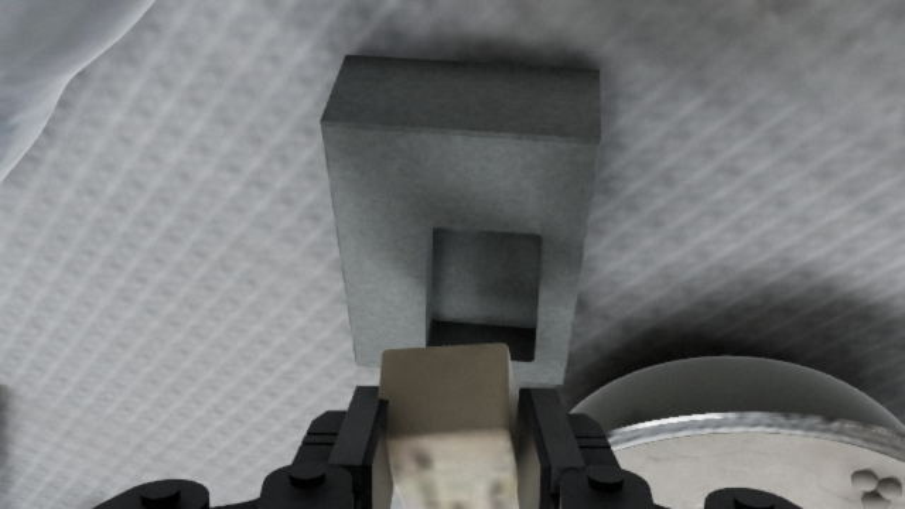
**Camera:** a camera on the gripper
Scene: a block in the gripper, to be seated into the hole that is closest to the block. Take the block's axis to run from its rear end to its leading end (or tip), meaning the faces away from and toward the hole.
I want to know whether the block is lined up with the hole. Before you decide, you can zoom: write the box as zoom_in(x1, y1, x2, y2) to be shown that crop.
zoom_in(320, 129, 700, 509)
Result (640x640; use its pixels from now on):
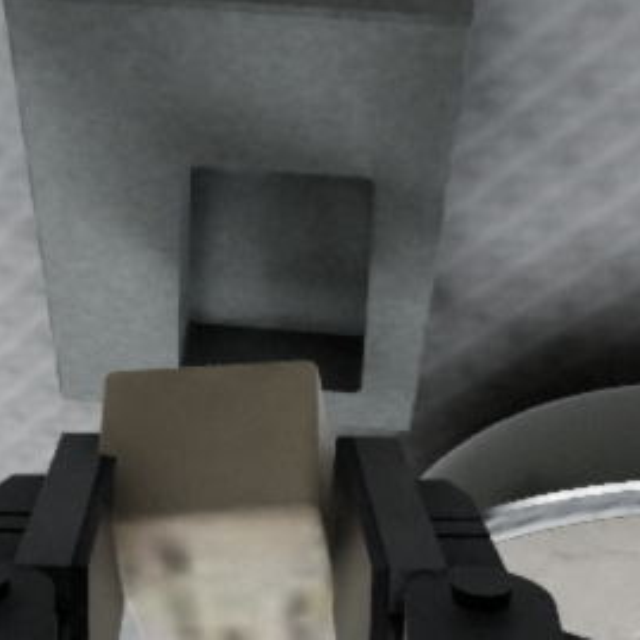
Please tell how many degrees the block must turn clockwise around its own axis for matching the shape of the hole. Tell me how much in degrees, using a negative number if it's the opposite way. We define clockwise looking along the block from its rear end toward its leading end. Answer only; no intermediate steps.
7
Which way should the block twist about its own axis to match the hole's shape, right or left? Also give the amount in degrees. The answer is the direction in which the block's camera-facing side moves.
Right, 7 degrees
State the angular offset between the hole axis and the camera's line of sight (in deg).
48 degrees
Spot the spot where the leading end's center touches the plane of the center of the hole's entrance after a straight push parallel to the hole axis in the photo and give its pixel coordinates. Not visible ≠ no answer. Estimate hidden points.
[253, 284]
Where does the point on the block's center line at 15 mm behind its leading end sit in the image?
[228, 571]
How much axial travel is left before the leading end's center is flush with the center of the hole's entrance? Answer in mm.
27 mm
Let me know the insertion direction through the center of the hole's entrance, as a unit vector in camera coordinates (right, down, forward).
[0.12, -0.70, 0.70]
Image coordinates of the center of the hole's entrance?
[272, 287]
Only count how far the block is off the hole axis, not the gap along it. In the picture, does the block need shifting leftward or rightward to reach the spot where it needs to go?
It needs shifting rightward.
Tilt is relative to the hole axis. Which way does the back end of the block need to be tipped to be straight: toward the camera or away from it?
The back end needs to be tipped toward the camera.
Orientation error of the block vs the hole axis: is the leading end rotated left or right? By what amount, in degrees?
Left, 6 degrees
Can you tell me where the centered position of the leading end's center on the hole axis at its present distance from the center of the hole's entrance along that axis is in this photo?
[251, 455]
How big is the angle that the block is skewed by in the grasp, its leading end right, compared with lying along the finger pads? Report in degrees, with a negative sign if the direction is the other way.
0
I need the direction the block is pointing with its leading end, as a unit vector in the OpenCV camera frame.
[0.02, -0.80, 0.60]
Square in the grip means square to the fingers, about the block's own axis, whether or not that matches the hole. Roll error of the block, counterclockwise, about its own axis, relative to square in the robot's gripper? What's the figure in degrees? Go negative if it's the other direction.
8
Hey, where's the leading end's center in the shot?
[230, 452]
